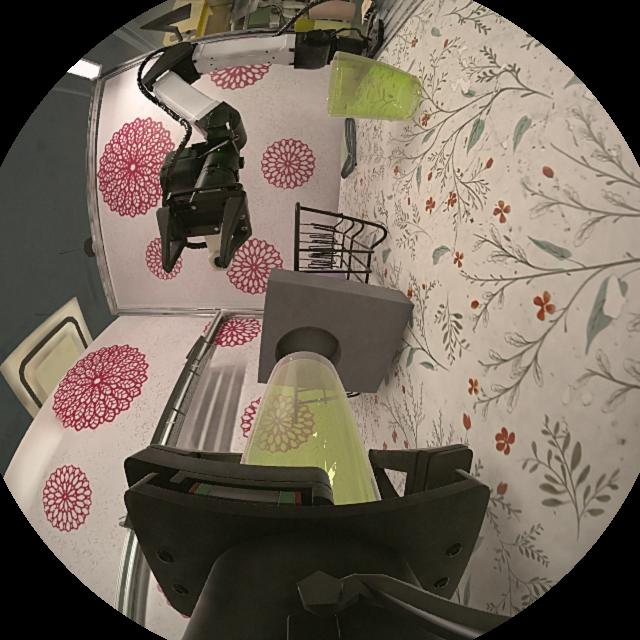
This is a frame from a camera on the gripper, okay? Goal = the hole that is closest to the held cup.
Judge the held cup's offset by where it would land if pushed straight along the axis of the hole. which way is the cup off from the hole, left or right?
left
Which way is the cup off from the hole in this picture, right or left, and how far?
Left, 5.2 mm
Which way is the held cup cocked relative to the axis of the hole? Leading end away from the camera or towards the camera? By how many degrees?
5° away
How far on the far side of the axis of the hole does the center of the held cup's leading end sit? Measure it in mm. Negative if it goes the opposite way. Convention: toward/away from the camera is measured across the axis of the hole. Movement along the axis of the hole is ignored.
-0.1
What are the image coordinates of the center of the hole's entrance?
(308,355)
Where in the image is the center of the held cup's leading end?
(304,377)
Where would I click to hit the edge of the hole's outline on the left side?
(275,356)
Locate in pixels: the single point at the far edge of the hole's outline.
(309,379)
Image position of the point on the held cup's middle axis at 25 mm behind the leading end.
(304,395)
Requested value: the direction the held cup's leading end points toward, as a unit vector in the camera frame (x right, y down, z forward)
[-0.06, -0.40, 0.91]
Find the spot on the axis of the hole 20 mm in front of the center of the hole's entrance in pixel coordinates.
(309,367)
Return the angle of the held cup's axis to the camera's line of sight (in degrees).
37
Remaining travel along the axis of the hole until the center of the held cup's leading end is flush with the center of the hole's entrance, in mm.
34.5 mm
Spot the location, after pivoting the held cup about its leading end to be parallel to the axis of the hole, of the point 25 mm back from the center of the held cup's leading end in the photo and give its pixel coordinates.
(305,397)
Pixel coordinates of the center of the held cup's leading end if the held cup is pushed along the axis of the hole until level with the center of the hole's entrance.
(303,355)
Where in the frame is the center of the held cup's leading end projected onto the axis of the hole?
(309,377)
